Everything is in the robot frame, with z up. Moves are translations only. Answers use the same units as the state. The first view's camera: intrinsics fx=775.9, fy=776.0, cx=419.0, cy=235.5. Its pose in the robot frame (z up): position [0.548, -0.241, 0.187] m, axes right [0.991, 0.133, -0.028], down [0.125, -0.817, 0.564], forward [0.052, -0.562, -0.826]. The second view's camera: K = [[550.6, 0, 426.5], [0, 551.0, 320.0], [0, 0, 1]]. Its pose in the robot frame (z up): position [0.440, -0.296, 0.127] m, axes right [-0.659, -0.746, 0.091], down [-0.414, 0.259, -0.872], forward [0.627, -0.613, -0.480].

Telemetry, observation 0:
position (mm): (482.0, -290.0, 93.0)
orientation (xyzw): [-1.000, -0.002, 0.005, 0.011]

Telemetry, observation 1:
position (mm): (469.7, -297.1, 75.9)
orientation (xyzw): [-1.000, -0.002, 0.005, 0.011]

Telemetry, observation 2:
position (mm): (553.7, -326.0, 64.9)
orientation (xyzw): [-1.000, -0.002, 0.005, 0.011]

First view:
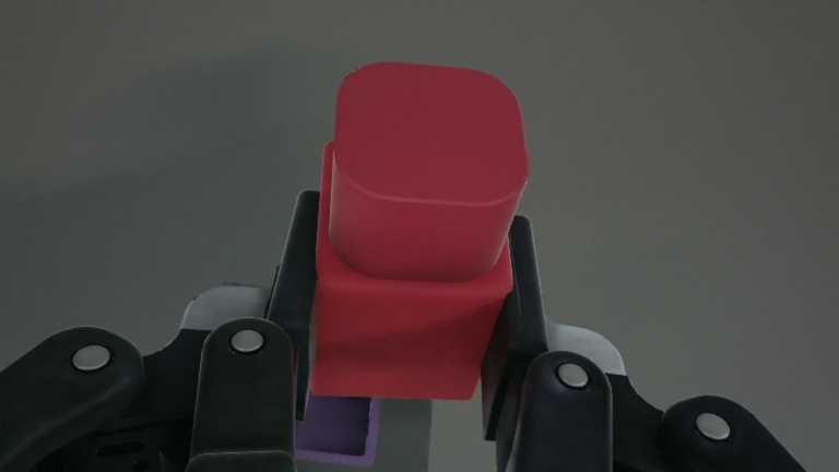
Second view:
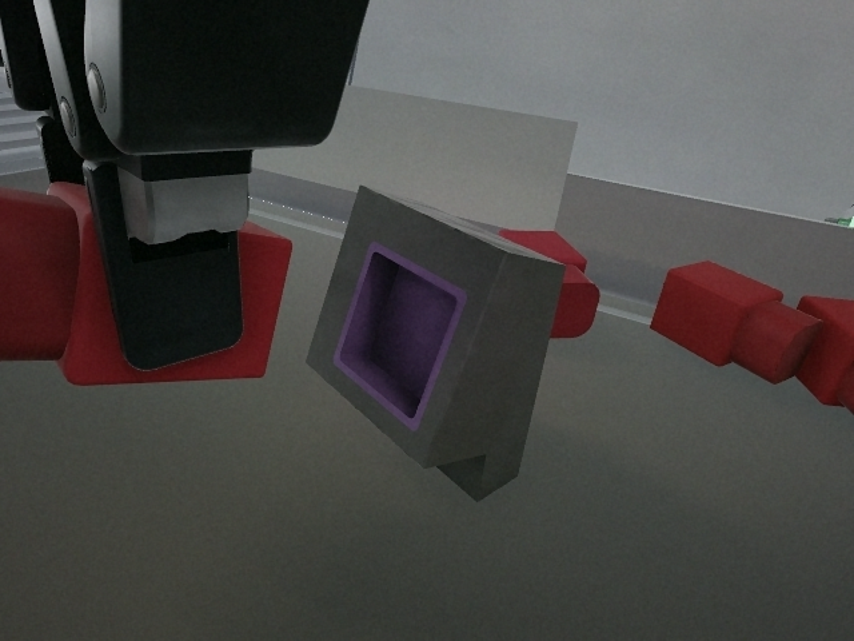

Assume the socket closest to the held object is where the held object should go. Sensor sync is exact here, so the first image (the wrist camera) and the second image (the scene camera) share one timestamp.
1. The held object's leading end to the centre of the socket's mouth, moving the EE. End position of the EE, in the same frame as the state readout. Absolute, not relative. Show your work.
Now at (553.7, -326.0, 64.9)
Move by (-18.4, -30.6, -11.7)
x: 553.7 - 18.4 = 535.3
y: -326.0 - 30.6 = -356.6
z: 64.9 - 11.7 = 53.2
=> (535.3, -356.6, 53.2)
